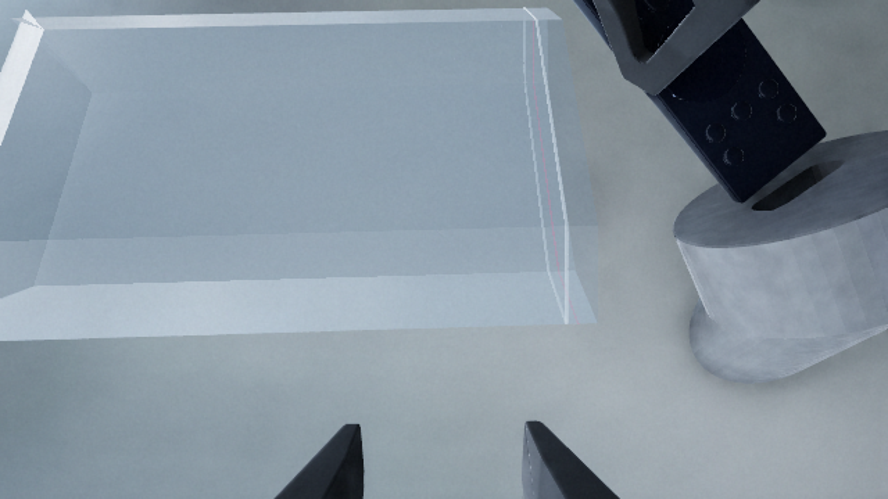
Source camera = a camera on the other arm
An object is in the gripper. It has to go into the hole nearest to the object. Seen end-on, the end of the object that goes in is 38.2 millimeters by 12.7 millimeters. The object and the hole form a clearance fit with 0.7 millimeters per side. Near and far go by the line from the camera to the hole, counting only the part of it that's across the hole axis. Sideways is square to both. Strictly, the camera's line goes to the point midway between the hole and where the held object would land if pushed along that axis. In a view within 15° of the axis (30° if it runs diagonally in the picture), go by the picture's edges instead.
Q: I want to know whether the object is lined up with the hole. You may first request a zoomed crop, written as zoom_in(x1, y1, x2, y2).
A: zoom_in(498, 0, 888, 390)
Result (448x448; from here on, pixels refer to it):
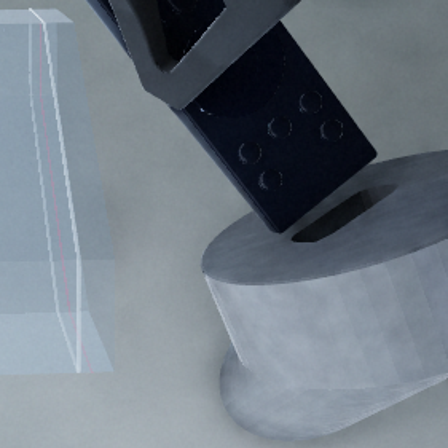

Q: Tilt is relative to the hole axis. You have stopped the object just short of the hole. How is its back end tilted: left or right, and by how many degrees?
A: Left, 14.2°

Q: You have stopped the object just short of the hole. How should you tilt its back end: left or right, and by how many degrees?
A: Right, 14.2°

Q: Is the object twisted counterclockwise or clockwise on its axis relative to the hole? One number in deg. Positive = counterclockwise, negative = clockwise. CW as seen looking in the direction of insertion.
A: -18.7

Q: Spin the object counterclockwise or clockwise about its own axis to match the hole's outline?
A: Counterclockwise

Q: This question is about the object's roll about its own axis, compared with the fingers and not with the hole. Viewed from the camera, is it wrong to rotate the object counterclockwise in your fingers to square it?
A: No

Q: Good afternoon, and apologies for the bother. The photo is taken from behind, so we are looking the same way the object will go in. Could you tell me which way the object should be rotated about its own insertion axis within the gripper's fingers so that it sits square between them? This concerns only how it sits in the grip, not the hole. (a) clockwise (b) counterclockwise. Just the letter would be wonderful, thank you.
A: b

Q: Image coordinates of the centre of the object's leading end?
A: (322, 195)

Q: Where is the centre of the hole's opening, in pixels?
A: (344, 213)

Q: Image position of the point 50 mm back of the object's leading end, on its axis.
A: (227, 71)

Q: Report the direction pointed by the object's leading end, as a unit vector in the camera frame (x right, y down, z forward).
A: [0.65, 0.75, 0.11]

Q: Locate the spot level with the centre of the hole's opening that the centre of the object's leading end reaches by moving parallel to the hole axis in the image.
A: (330, 218)
